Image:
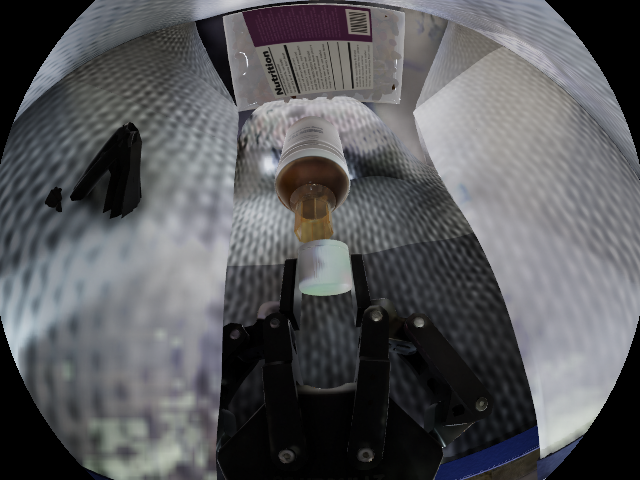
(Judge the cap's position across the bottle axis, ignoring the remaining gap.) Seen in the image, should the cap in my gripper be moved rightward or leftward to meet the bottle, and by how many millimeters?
Leftward, 5.4 mm

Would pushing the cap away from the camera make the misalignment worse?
No

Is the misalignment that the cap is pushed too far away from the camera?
No

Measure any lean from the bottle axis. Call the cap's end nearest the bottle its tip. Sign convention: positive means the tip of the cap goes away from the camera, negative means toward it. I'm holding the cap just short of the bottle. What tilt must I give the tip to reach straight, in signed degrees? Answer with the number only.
18
